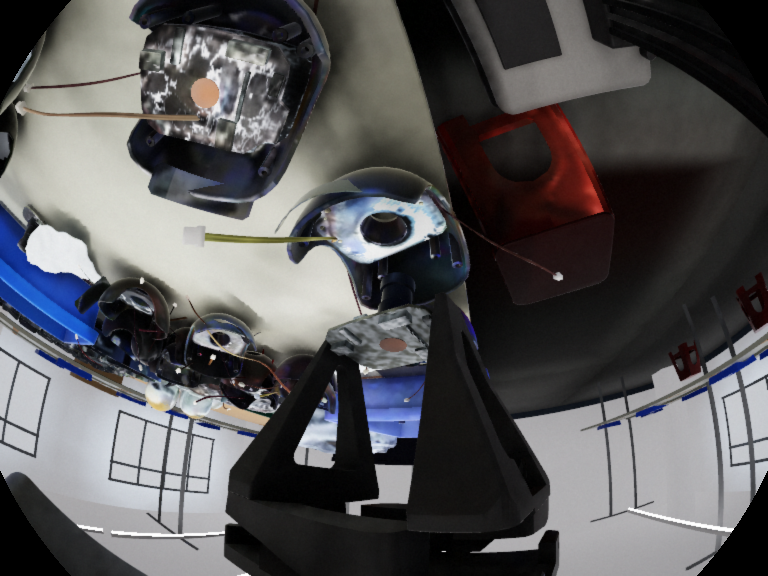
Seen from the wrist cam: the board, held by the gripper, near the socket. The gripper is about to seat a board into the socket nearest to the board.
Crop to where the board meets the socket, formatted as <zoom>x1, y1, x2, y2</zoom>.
<zoom>290, 190, 490, 390</zoom>
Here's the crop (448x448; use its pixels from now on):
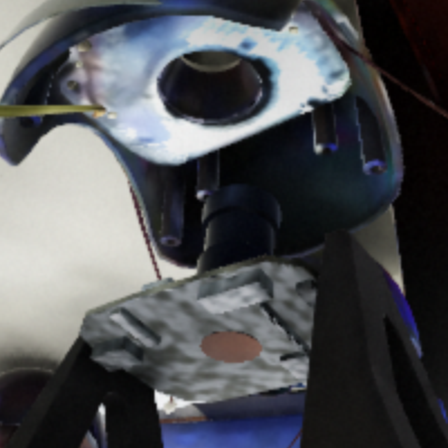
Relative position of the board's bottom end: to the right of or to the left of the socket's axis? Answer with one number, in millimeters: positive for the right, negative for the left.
8
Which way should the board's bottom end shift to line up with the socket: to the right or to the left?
Left
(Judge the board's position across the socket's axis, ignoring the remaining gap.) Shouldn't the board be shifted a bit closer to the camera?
Yes
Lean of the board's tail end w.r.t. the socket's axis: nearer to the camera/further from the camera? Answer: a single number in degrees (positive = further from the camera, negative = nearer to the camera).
-8
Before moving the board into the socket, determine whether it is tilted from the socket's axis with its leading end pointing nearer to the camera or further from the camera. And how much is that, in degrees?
8° further
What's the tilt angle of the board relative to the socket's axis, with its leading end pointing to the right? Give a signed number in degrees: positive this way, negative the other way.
3
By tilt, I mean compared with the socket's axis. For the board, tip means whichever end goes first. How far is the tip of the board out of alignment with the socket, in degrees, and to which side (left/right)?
3 degrees, right
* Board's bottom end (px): (242, 209)
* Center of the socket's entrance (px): (209, 89)
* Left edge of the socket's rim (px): (156, 88)
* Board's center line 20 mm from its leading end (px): (236, 286)
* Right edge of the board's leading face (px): (280, 212)
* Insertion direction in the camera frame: [0.03, -0.84, 0.54]
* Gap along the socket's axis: 27 mm
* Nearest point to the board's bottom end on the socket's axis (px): (204, 186)
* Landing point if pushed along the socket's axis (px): (242, 113)
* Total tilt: 9°
